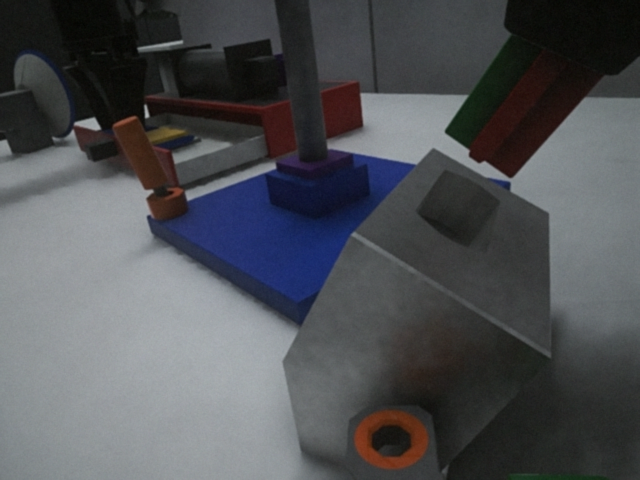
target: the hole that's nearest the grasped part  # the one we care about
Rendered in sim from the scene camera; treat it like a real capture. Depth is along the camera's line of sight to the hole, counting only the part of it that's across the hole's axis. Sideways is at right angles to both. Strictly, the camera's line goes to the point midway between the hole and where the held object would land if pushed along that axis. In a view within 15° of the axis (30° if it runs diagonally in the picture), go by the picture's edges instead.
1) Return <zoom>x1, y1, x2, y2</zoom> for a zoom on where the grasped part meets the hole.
<zoom>300, 20, 640, 360</zoom>
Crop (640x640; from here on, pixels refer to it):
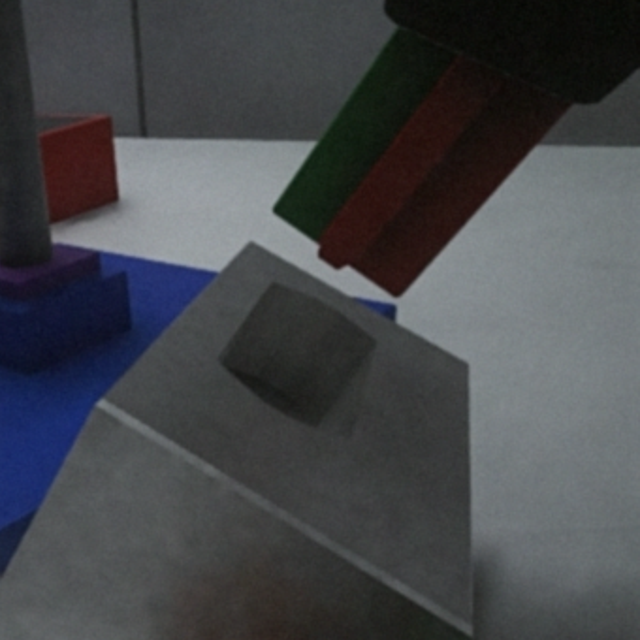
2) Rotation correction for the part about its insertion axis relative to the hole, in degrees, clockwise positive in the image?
-2
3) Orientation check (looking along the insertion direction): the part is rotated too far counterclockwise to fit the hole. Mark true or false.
False
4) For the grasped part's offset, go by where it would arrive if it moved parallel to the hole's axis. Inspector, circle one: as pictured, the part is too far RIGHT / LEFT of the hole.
Left
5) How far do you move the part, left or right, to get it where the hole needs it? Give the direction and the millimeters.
3.7 mm right
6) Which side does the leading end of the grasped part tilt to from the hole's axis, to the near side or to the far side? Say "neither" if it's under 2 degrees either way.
Far side
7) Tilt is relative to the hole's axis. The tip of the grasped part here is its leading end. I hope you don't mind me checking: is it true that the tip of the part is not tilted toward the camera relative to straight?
Yes
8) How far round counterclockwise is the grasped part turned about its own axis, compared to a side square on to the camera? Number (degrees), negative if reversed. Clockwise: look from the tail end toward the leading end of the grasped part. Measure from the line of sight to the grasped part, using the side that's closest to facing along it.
1
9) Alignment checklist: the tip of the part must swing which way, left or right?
right
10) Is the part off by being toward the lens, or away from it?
Away from the lens, 1.5 mm.
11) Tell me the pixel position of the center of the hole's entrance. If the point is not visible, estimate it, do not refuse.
(306, 349)
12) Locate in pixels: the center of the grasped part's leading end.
(373, 198)
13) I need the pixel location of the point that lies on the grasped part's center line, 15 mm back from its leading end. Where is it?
(445, 106)
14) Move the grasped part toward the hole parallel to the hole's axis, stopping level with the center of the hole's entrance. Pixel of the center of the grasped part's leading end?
(286, 333)
